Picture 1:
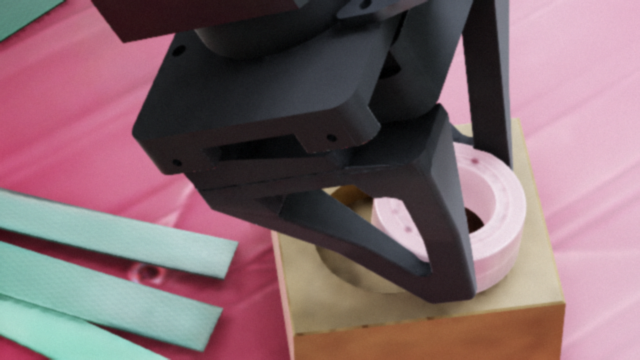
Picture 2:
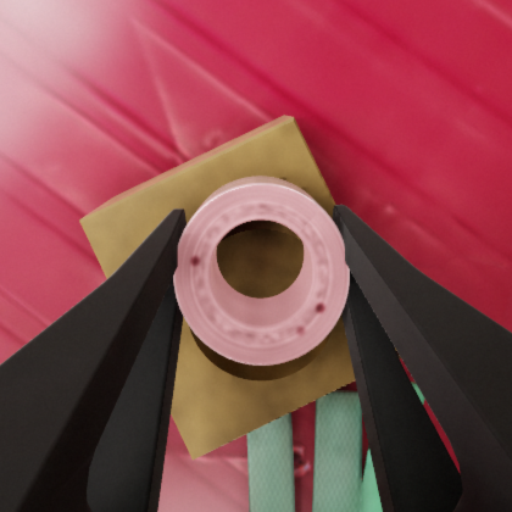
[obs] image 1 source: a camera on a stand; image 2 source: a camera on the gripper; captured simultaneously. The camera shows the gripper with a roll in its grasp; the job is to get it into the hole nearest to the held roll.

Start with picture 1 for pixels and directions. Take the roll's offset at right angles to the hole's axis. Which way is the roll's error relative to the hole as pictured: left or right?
Right
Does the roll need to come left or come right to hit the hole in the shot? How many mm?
Left, 15.4 mm
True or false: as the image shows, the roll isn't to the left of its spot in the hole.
True
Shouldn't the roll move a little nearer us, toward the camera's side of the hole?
No
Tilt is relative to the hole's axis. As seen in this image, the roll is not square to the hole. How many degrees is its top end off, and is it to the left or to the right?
4 degrees, to the right
